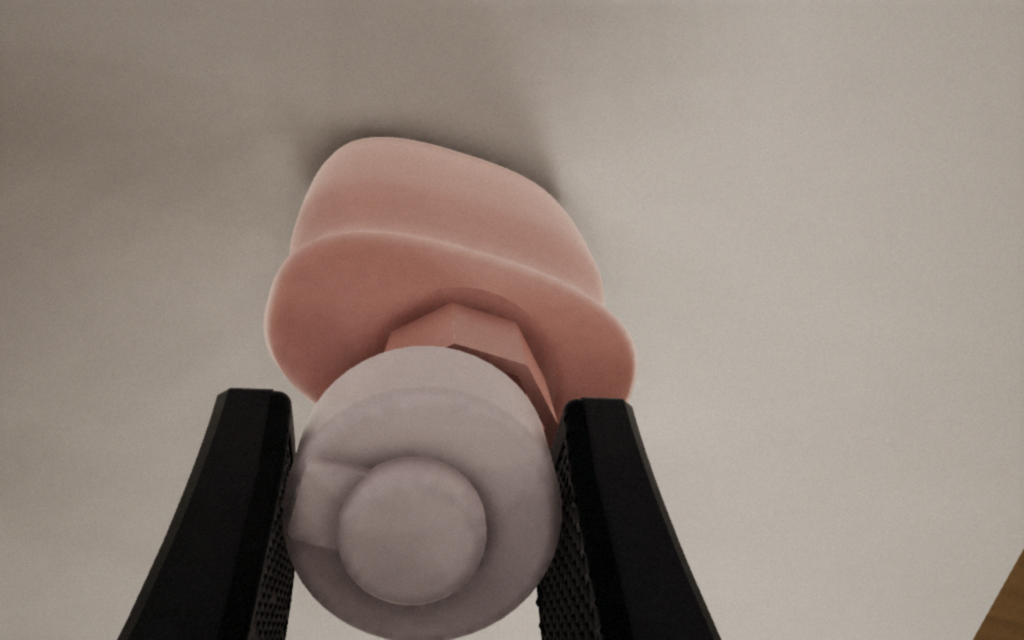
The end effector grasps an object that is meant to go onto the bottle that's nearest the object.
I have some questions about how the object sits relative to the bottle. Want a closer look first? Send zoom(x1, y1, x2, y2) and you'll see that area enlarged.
zoom(150, 110, 680, 640)
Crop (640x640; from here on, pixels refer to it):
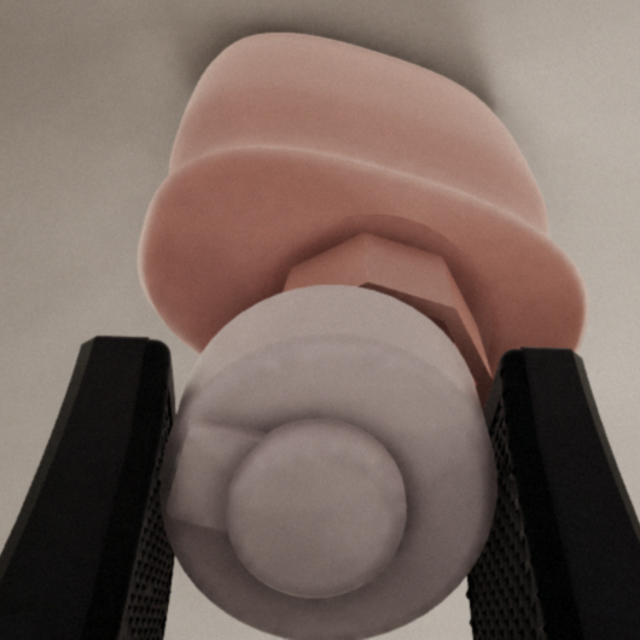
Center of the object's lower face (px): (331, 421)
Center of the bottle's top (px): (377, 391)
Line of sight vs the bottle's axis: 25°
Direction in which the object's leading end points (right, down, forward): [-0.08, -0.27, 0.96]
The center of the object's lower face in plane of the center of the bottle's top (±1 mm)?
Yes
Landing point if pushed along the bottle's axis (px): (331, 416)
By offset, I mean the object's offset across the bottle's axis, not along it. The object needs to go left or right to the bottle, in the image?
Right
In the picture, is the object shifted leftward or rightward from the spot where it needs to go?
It's shifted leftward.
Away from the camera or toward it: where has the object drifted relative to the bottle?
Away from it
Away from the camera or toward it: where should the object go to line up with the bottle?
Toward it
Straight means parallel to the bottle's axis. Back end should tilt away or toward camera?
away
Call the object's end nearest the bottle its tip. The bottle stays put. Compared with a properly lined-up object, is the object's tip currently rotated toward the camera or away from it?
The tip is rotated 3° away from the camera.
